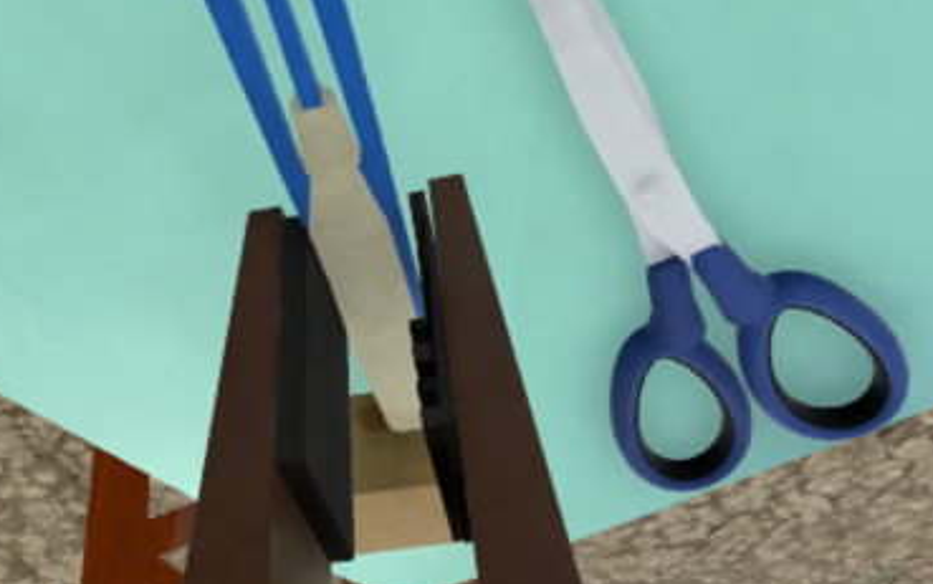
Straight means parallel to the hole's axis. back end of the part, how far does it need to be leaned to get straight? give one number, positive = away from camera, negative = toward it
+5°

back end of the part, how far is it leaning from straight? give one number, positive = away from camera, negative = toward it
-5°

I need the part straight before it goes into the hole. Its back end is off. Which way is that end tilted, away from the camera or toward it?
Toward the camera.

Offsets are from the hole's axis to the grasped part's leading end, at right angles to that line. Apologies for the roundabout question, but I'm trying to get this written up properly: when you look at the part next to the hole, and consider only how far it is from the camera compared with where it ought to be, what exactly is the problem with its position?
It's too close to the camera

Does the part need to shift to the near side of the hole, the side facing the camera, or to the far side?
far

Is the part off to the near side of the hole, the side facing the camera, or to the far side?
near

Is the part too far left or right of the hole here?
right

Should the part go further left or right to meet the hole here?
left

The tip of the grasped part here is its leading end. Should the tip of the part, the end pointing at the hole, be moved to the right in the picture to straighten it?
No

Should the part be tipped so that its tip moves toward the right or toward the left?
Its tip should move toward the left.
